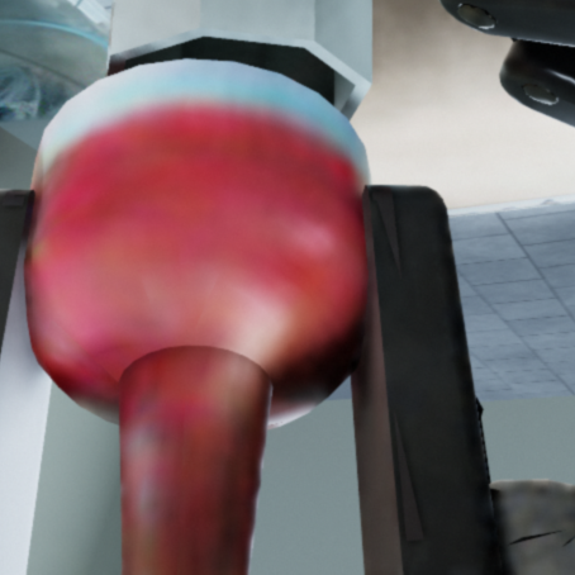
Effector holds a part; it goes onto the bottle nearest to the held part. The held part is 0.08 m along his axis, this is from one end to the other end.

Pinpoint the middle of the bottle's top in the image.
(234, 94)

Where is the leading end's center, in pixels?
(205, 181)

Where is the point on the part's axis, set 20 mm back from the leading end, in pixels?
(197, 357)

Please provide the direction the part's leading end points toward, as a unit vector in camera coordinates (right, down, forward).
[-0.03, -0.71, 0.70]

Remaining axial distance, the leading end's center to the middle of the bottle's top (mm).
7.8 mm

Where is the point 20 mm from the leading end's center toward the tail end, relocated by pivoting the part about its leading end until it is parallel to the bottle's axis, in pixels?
(196, 395)

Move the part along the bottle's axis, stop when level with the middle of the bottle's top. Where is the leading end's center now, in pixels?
(208, 105)

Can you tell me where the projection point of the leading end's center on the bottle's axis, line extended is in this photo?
(231, 171)

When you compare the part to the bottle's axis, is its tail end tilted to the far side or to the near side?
Near side

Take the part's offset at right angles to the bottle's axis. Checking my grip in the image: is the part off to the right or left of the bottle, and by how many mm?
Left, 2.4 mm

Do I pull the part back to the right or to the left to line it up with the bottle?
right

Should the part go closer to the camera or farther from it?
Closer

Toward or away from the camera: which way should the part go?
Toward the camera
